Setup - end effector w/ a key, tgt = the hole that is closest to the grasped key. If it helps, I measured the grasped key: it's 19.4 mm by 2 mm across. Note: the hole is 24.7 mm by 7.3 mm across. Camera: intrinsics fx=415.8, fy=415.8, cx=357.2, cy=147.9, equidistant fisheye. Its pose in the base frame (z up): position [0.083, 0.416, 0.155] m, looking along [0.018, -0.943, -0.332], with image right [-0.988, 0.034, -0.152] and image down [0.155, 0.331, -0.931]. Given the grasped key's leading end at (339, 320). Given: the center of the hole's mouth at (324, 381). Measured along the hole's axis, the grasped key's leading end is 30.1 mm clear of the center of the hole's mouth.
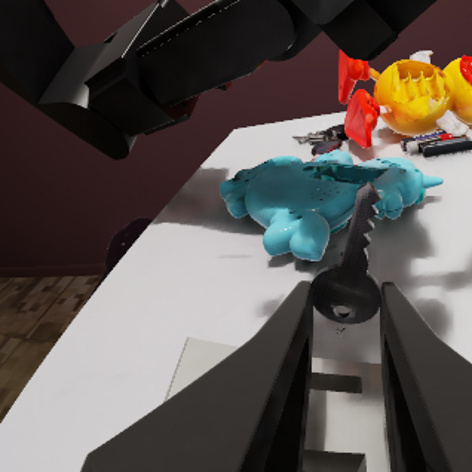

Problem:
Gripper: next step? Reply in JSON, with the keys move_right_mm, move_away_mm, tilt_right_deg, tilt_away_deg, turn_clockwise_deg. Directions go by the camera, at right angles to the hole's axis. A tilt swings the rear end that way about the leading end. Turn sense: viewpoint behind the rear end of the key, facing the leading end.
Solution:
{"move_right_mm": -0.6, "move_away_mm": 0.2, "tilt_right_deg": 0, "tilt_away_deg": -4, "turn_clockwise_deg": -11}
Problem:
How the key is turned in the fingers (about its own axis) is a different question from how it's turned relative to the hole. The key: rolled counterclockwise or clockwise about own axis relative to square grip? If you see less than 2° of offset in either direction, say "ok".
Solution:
Clockwise
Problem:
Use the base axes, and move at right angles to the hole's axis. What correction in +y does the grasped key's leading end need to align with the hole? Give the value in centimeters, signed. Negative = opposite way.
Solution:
-0.02
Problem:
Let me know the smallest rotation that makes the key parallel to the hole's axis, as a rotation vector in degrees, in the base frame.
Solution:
[-4, 1, -1]
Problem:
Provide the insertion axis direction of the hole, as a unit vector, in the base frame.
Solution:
[0.32, -0.04, -0.95]
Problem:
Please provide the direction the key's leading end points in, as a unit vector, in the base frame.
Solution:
[0.33, 0.03, -0.94]
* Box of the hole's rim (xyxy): [285, 368, 362, 393]
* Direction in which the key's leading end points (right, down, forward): [-0.19, 0.94, 0.29]
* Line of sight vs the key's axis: 49°
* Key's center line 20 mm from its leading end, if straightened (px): (351, 265)
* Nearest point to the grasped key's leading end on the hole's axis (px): (337, 319)
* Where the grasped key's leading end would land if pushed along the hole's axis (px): (325, 382)
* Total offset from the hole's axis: 0.06 cm
